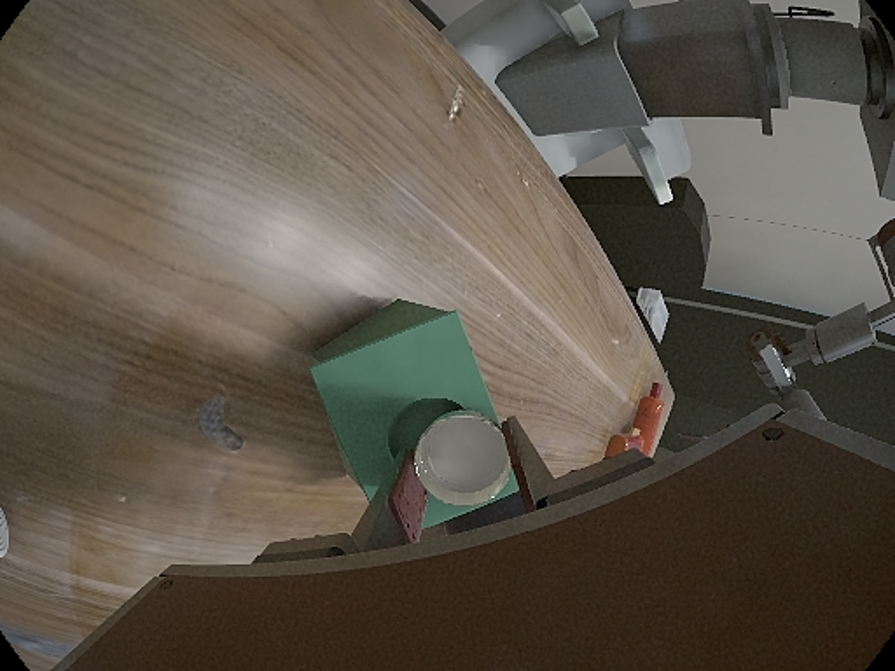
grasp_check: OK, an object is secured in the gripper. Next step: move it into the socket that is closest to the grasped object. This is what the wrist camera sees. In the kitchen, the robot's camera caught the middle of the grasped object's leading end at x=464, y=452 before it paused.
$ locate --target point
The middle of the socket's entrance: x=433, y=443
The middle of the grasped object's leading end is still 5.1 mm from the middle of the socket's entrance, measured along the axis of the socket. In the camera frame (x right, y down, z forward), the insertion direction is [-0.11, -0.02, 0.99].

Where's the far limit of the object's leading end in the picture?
x=478, y=490

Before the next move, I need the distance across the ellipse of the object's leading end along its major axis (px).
88 px

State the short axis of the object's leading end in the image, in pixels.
83 px

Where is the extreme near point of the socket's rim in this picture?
x=417, y=400

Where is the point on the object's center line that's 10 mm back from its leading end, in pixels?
x=463, y=459

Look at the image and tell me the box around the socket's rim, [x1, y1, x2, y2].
[386, 397, 479, 485]

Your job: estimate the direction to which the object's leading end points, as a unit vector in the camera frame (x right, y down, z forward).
[0.09, 0.02, 1.00]

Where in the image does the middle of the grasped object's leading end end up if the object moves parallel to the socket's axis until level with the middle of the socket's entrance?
x=462, y=448

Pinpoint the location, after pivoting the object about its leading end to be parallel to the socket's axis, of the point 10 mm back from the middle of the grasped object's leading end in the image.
x=468, y=460

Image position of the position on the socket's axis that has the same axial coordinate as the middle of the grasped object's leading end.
x=434, y=446

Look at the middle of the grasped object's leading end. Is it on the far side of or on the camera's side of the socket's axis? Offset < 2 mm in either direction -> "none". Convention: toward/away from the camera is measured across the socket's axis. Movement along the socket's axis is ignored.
Far side

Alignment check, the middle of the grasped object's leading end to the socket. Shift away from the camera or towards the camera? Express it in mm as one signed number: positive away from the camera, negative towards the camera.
-7.1

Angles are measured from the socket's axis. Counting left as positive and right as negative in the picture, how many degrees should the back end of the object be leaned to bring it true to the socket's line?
-10°

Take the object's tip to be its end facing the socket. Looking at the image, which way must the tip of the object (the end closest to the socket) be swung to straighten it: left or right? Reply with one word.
left

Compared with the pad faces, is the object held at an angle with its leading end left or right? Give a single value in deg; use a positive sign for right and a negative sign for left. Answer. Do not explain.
0

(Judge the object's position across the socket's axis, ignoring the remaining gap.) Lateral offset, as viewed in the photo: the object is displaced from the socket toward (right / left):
Right

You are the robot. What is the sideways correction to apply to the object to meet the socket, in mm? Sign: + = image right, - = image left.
-11.0 mm

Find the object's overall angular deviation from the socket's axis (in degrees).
12 deg
